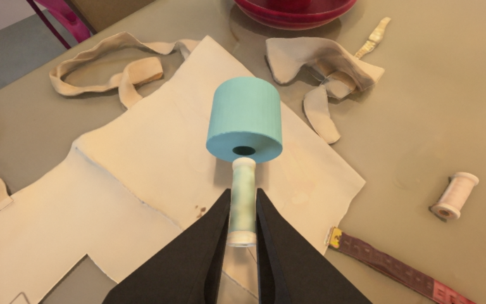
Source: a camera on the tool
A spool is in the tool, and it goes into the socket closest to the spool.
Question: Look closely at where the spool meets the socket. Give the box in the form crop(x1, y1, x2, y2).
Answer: crop(160, 120, 310, 270)
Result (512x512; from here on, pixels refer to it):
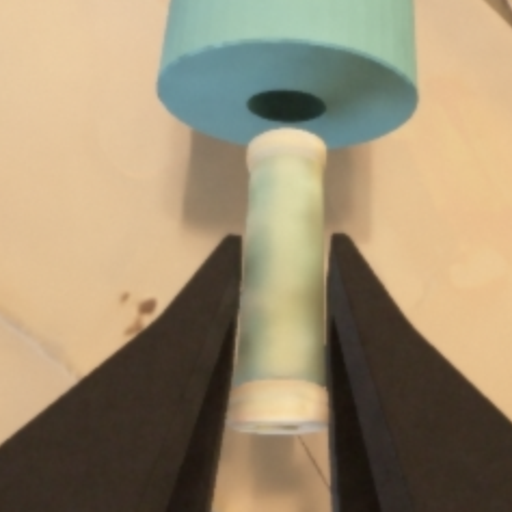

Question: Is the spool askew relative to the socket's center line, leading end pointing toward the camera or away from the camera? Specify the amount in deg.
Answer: away, 11.7°

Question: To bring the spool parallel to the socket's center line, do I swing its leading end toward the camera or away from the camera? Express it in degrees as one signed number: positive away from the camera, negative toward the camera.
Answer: -11.7

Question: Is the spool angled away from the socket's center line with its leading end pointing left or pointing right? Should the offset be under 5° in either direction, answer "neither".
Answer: neither

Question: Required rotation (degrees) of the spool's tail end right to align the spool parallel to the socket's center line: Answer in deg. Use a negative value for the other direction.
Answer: -1.3
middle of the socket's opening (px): [286, 107]
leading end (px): [286, 147]
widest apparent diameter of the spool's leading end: 78 px
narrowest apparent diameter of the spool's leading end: 41 px
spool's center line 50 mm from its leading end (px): [280, 385]
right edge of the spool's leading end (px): [326, 148]
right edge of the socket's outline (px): [326, 109]
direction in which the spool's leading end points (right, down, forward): [0.03, -0.81, 0.58]
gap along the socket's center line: 1.03 cm
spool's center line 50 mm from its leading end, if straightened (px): [273, 388]
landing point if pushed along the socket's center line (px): [288, 106]
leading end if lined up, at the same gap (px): [284, 147]
